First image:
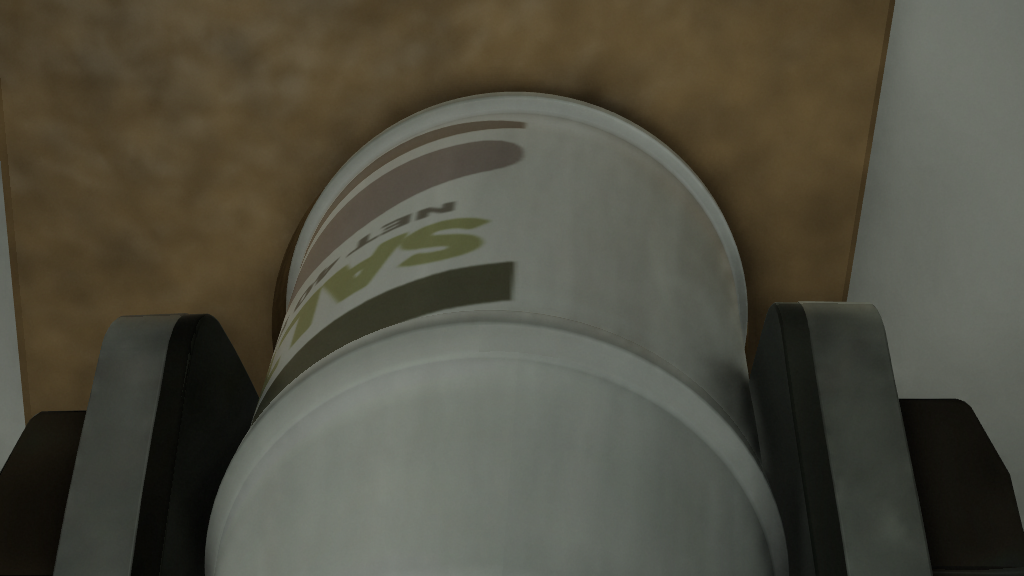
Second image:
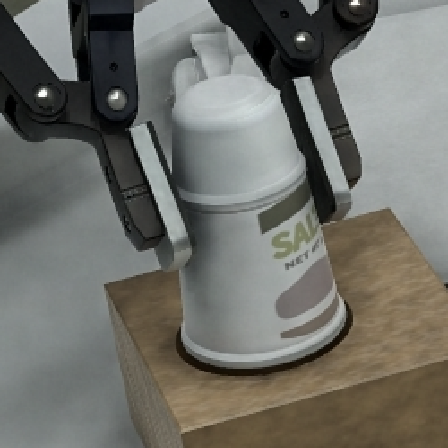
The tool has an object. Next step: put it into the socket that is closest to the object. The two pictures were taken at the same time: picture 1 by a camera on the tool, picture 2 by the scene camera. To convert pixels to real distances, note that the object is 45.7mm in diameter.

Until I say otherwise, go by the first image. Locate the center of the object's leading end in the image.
(516, 315)
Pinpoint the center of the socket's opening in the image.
(508, 342)
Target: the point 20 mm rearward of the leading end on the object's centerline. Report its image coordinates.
(509, 401)
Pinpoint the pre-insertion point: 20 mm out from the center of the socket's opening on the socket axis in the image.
(502, 430)
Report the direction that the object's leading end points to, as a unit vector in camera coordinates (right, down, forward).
[0.03, -0.35, 0.94]
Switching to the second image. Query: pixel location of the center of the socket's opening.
(263, 329)
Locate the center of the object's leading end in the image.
(264, 327)
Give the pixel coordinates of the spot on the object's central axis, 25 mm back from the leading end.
(250, 247)
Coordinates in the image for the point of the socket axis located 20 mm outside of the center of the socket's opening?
(252, 266)
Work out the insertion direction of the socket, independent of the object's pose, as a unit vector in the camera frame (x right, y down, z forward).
[0.16, 0.85, 0.49]
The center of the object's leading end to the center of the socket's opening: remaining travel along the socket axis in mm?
3.1 mm
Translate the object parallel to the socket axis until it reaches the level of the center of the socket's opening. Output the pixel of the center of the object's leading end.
(265, 337)
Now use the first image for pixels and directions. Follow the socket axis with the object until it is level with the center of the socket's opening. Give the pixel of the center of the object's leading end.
(516, 304)
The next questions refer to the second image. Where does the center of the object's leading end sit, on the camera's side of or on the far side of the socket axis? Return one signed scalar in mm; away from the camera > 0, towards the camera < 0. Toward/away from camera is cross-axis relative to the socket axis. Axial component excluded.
-4.4
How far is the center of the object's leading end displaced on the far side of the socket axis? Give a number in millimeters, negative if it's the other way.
-4.4
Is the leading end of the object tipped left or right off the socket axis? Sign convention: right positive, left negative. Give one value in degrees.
0
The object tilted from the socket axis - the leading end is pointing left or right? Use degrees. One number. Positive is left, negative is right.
0
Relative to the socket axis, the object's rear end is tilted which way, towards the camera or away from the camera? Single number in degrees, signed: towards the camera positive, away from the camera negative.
0
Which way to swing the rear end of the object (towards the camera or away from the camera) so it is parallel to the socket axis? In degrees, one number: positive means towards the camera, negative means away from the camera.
0
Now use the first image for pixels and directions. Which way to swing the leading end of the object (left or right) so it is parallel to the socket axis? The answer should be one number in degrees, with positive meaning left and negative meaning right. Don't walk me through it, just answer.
0
